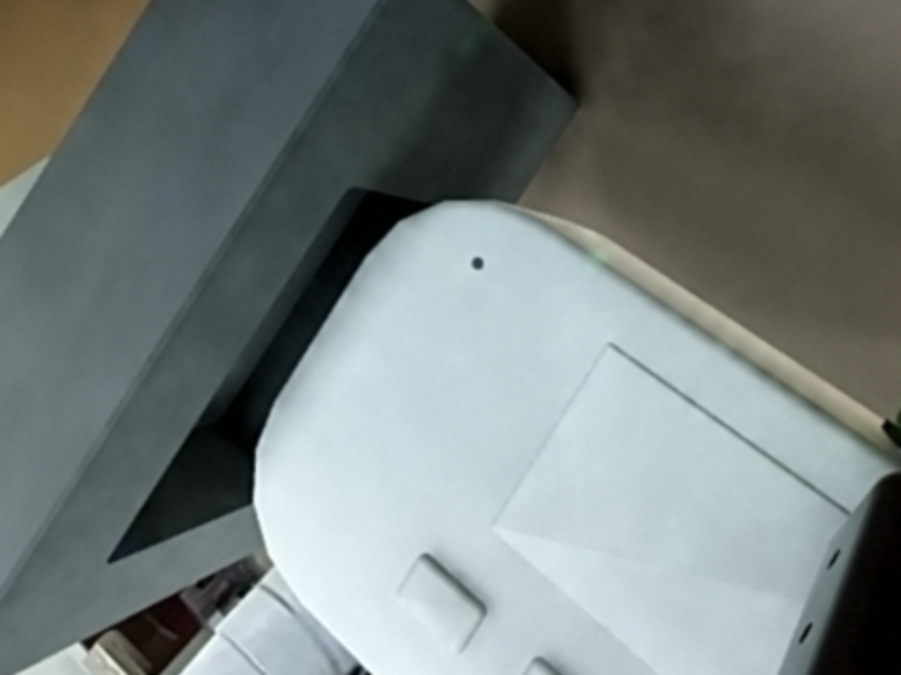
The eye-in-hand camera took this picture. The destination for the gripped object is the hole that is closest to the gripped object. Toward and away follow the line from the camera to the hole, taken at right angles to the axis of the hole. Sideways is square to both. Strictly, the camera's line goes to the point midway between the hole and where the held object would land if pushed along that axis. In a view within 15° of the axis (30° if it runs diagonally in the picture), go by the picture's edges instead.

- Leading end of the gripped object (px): [385, 321]
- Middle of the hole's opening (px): [313, 362]
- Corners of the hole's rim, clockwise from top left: [349, 185], [467, 212], [287, 489], [102, 567]
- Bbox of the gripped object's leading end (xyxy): [246, 217, 488, 440]
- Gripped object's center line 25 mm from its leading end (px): [492, 406]
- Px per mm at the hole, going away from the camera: 1.7
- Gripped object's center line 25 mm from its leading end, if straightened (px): [490, 407]
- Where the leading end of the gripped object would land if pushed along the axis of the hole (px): [365, 304]
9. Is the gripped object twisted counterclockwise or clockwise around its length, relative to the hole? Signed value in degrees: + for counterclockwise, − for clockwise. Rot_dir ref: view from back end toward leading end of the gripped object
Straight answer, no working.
0
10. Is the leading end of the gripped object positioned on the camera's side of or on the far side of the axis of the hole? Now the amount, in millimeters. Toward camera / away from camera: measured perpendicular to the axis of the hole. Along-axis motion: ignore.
3.0 mm to the far side
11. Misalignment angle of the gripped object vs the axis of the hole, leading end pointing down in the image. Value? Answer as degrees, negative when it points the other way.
1
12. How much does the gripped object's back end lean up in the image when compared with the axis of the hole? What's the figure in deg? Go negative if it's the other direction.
1
